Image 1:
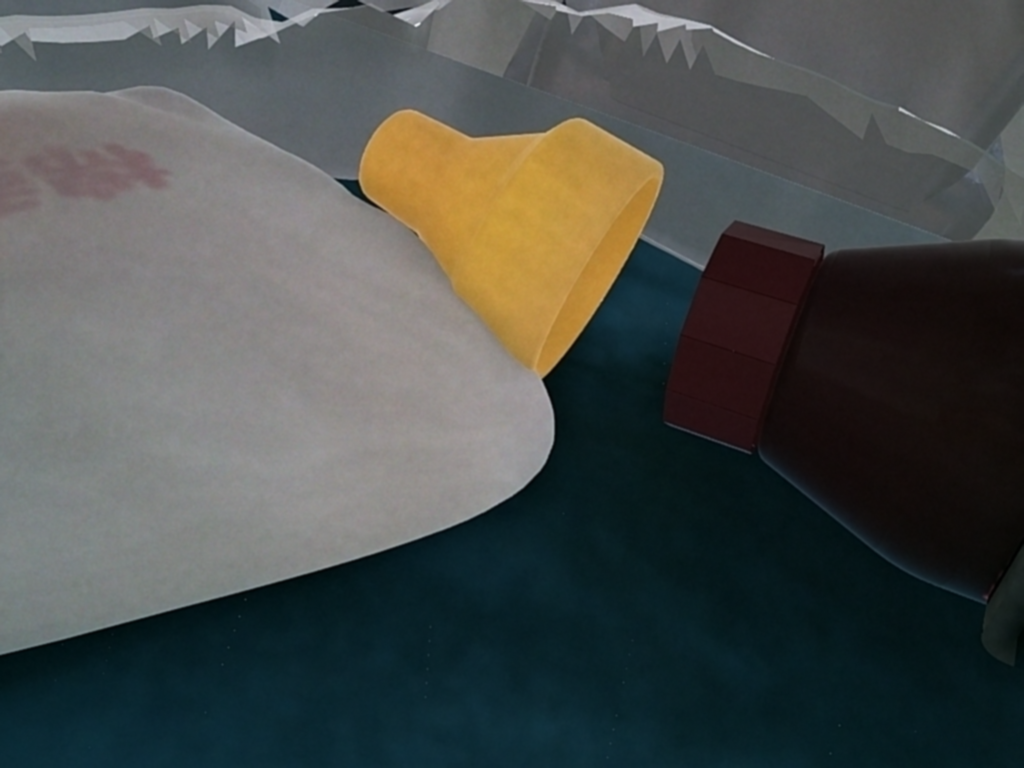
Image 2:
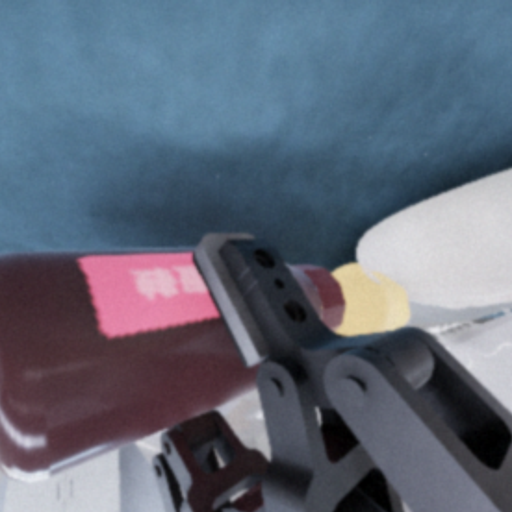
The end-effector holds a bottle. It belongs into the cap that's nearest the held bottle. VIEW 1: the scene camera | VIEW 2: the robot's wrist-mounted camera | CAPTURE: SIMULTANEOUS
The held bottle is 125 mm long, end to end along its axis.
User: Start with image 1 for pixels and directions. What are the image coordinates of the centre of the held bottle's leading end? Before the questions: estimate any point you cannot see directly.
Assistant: (701, 325)
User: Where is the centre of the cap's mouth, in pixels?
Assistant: (598, 278)
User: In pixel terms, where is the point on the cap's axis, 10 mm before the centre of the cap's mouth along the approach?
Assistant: (648, 309)
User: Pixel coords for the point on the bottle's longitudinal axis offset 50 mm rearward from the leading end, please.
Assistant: (1005, 421)
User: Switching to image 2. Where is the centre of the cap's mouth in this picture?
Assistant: (348, 305)
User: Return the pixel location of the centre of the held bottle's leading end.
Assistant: (311, 302)
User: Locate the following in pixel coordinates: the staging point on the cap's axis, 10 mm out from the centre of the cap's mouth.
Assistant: (335, 302)
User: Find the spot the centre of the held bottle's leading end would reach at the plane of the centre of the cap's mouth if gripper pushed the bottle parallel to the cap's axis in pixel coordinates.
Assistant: (335, 306)
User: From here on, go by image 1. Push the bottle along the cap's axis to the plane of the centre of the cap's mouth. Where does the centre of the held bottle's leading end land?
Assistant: (609, 270)
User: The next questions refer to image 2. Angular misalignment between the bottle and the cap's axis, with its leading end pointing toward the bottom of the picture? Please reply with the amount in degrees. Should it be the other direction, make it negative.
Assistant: -13
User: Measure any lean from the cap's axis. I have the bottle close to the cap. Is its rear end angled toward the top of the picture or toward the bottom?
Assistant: Bottom
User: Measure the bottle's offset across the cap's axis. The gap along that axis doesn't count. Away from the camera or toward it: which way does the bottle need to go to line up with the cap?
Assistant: toward
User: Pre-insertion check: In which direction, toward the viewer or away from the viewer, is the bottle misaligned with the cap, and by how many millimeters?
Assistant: Away from the viewer, 7.2 mm
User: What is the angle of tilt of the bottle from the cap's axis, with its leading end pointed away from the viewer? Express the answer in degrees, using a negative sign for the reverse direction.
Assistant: 7
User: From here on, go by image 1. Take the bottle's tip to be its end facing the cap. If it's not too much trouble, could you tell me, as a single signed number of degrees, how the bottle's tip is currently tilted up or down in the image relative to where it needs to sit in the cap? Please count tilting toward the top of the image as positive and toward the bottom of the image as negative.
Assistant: -13°
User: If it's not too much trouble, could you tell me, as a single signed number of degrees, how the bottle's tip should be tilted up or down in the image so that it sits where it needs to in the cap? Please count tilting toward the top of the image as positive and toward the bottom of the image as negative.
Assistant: +13°
